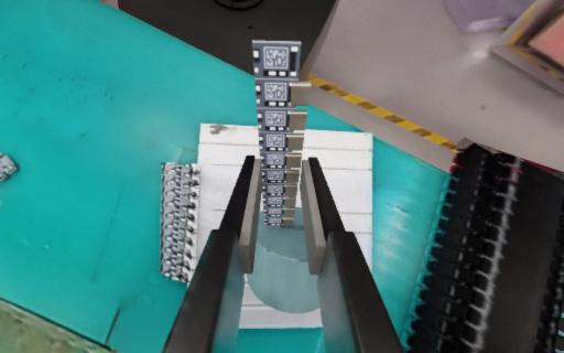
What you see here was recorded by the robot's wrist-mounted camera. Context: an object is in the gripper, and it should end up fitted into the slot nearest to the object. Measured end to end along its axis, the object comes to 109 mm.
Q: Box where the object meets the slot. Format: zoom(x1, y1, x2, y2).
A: zoom(190, 130, 320, 260)
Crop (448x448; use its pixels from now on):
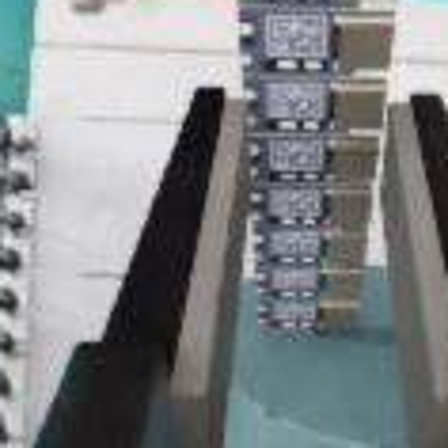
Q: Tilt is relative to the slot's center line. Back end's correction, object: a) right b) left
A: a
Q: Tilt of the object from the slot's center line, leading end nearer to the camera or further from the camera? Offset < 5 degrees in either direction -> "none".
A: further
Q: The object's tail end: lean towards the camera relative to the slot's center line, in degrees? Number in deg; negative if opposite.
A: 28
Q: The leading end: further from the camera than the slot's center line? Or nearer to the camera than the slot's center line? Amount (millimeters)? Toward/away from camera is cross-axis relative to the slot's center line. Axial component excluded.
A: nearer, 1.9 mm
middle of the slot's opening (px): (371, 335)
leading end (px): (307, 326)
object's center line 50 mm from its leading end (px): (307, 153)
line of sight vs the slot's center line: 58 degrees
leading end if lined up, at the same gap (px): (372, 331)
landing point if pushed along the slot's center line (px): (306, 331)
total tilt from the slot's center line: 28 degrees
